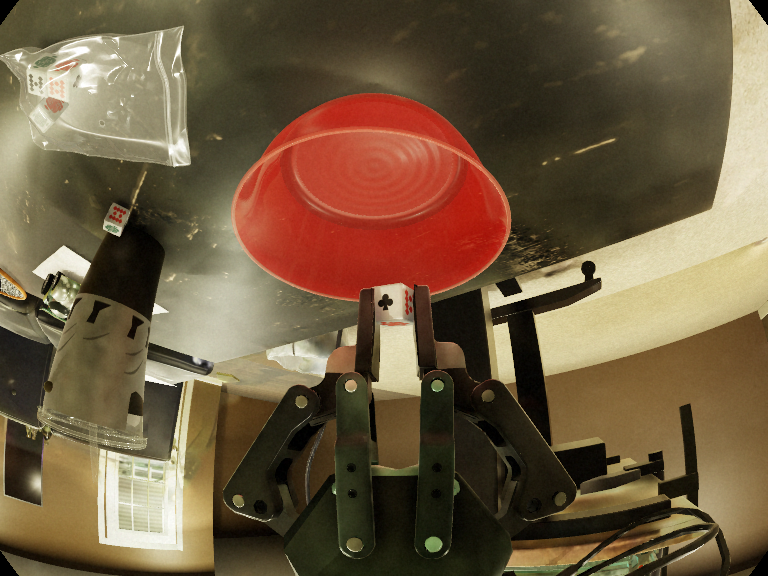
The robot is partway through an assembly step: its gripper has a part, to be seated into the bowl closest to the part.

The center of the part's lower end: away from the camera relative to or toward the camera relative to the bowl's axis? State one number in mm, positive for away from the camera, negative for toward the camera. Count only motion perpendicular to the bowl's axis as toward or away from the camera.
15.3
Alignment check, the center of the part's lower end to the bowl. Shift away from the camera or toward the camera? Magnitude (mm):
Toward, 15.3 mm
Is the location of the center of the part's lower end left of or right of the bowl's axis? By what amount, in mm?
Right, 10.7 mm
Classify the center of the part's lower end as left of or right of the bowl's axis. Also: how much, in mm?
Right, 10.7 mm
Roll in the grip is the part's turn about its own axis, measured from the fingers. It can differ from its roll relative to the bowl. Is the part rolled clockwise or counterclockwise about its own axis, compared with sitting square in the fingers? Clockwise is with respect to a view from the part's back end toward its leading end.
Counterclockwise
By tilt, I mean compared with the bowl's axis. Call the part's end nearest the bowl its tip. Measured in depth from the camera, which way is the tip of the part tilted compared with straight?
Toward the camera
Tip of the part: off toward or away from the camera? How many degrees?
Toward, 10°
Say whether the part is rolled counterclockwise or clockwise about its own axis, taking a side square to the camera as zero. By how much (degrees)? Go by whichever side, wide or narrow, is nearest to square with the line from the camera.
Counterclockwise, 27°
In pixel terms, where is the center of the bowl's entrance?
[369, 244]
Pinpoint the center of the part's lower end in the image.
[393, 288]
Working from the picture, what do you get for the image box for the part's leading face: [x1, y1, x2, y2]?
[369, 281, 417, 295]
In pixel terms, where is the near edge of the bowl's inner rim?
[365, 131]
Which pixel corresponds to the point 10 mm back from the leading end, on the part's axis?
[393, 310]
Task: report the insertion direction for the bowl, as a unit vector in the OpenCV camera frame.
[0.01, -0.89, 0.45]
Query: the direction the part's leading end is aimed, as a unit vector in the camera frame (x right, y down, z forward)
[0.00, -0.96, 0.28]
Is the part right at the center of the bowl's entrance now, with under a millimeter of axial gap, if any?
No
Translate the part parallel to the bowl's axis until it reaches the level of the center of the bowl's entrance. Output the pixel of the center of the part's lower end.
[393, 263]
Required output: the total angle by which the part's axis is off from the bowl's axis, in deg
10°
